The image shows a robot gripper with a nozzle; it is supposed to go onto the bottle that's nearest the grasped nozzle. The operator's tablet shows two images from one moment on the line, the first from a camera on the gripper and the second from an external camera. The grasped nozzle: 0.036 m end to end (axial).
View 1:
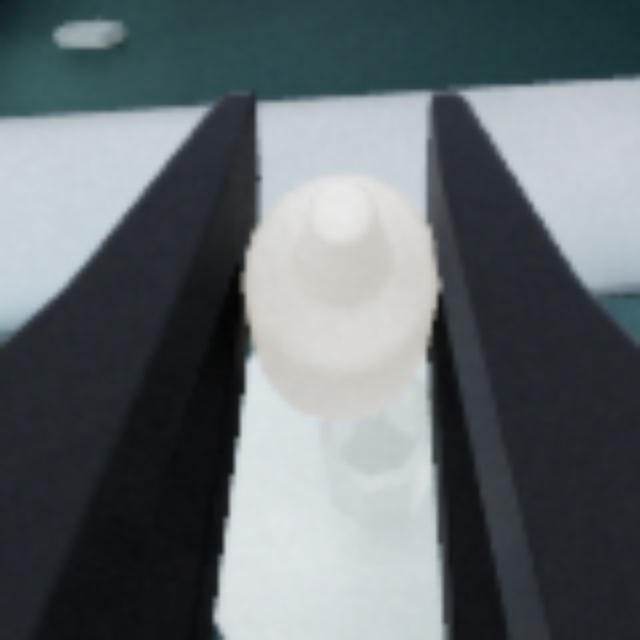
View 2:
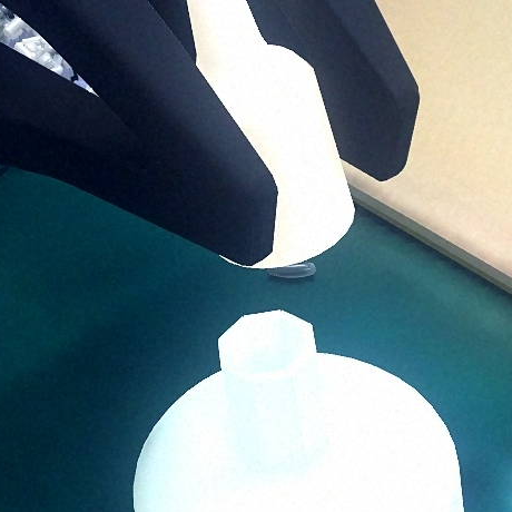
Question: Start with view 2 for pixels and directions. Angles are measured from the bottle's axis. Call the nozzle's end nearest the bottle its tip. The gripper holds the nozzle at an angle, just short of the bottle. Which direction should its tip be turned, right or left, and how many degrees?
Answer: Left, 4.5 degrees
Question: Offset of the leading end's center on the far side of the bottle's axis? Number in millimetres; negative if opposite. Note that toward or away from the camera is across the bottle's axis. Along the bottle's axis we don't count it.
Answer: -1
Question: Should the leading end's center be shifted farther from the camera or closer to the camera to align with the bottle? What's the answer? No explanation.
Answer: Farther
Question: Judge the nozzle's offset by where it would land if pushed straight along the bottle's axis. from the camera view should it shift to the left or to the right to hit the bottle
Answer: to the left
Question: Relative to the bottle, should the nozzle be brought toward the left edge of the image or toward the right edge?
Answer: It should be brought toward the left edge.
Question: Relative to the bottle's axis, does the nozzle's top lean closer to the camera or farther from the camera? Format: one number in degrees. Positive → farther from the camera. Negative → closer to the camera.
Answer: 5.8
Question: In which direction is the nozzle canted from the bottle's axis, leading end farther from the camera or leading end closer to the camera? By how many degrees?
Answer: 5.8 degrees closer
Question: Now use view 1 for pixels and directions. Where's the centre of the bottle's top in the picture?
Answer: x=375, y=423
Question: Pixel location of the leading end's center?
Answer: x=342, y=319
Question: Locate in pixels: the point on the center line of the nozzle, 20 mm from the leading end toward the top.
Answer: x=336, y=263
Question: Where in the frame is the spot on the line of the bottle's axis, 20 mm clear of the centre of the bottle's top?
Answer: x=373, y=359
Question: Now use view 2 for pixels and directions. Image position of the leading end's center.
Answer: x=282, y=223
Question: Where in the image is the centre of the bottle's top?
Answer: x=267, y=345
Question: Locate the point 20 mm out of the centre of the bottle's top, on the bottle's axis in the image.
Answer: x=245, y=228
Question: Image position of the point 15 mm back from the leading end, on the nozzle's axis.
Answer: x=254, y=116
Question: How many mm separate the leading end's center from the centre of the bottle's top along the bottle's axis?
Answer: 21 mm
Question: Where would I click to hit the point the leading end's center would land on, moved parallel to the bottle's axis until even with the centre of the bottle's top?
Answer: x=301, y=346
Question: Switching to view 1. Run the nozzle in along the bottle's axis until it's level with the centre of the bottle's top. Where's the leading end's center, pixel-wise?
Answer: x=348, y=389
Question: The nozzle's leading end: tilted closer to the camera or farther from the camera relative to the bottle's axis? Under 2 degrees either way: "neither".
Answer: Farther
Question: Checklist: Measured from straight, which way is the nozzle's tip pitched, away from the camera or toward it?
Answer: The tip is pitched 7.3° away from the camera.
